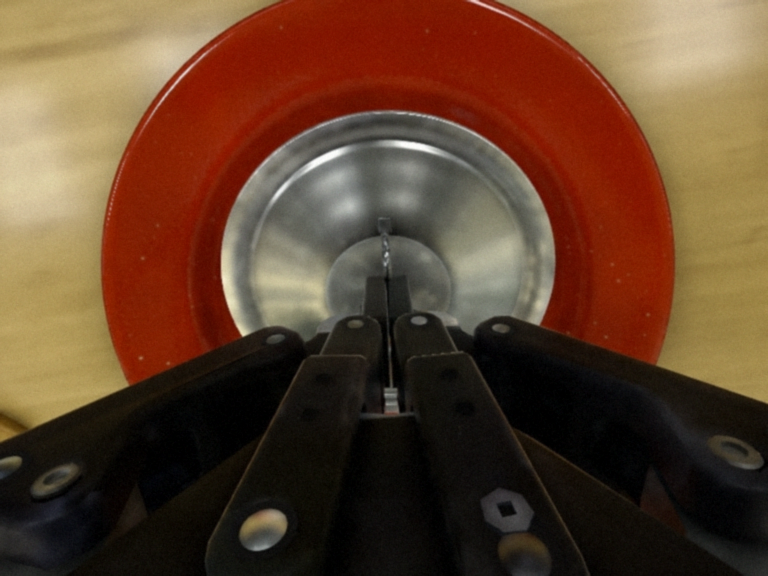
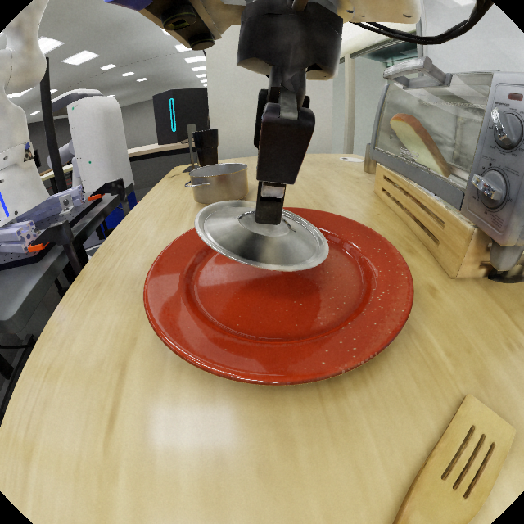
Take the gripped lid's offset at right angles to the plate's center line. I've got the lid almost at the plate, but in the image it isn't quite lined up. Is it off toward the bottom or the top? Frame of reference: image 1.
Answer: top

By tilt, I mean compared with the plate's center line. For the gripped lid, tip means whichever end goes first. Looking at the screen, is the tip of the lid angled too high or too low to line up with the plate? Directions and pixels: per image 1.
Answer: Too high
